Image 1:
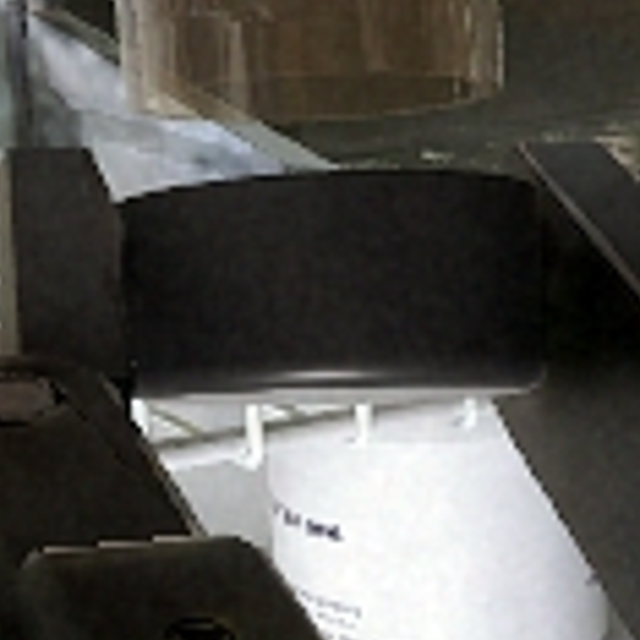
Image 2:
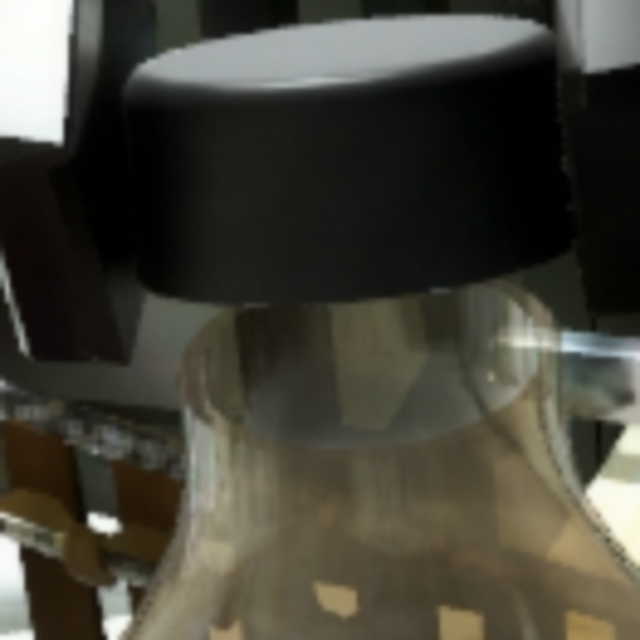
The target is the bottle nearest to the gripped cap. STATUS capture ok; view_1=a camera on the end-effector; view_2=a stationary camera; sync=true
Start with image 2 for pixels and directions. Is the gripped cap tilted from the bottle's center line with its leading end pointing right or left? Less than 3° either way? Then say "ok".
ok
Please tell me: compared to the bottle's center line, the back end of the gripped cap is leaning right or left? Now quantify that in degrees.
Left, 1°
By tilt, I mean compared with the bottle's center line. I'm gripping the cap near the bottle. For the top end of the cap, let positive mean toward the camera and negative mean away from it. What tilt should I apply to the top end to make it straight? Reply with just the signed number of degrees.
18
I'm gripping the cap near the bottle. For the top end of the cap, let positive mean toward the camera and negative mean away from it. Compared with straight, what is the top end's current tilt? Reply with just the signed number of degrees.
-18
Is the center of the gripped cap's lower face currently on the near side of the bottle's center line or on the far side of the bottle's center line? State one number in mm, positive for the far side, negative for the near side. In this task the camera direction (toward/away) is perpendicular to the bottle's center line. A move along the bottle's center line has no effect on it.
1
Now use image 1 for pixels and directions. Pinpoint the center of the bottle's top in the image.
[311, 95]
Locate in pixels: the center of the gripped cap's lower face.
[314, 199]
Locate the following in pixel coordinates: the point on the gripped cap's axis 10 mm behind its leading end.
[323, 339]
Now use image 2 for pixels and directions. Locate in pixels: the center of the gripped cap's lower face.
[361, 257]
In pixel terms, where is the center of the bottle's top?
[372, 357]
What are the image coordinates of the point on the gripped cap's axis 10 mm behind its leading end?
[346, 108]
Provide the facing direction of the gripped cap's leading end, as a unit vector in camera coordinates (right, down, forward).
[0.09, 0.97, 0.24]
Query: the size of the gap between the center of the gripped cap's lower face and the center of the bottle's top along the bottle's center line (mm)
7 mm
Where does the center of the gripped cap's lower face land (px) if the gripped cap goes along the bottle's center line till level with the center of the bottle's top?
[369, 352]
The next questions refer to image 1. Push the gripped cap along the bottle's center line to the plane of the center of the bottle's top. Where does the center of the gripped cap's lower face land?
[309, 96]
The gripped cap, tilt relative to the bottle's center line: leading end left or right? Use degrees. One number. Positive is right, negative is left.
-1
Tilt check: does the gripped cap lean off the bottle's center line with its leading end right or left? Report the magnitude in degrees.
Left, 1°
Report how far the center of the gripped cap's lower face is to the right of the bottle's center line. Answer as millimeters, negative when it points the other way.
0
